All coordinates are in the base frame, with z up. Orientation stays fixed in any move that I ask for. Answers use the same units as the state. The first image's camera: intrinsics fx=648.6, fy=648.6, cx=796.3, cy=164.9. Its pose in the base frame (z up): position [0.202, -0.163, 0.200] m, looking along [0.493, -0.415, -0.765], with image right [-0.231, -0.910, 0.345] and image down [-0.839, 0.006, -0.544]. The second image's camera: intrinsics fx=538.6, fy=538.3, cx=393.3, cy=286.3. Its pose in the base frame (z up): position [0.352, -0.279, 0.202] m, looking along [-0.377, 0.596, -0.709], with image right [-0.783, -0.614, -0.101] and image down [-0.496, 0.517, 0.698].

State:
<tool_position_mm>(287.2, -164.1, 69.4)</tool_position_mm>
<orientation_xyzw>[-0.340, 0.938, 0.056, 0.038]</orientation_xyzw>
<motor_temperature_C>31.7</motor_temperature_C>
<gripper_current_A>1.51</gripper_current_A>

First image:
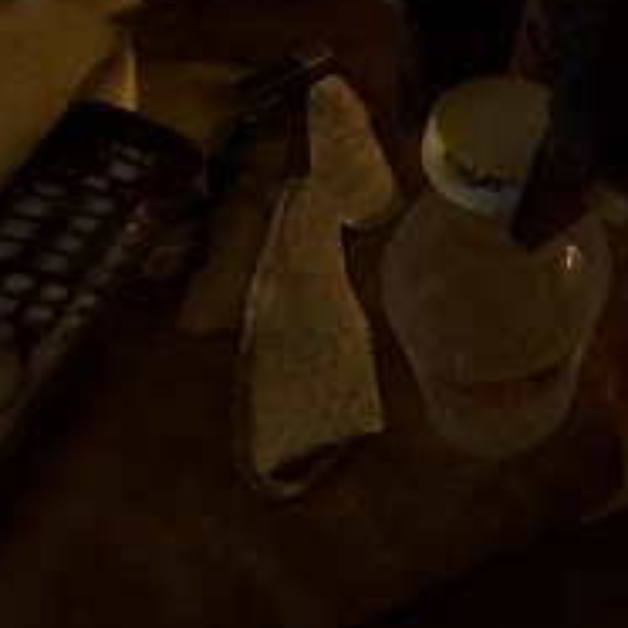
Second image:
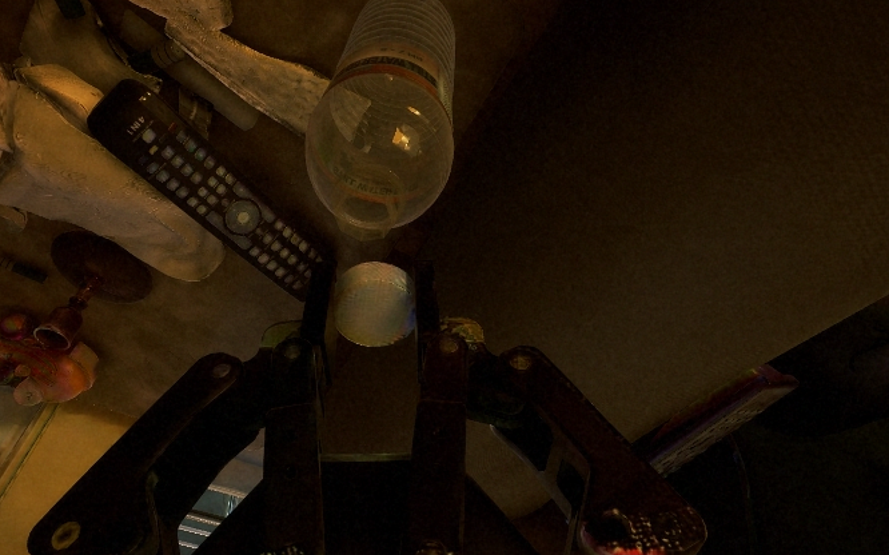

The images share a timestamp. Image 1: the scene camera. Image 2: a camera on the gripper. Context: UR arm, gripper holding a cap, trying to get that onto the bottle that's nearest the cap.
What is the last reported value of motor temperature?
31.7 C
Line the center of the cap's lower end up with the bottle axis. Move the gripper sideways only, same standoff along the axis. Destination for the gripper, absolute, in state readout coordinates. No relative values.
(298.4, -164.5, 69.4)
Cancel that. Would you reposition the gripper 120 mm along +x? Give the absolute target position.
(407.2, -164.1, 69.4)
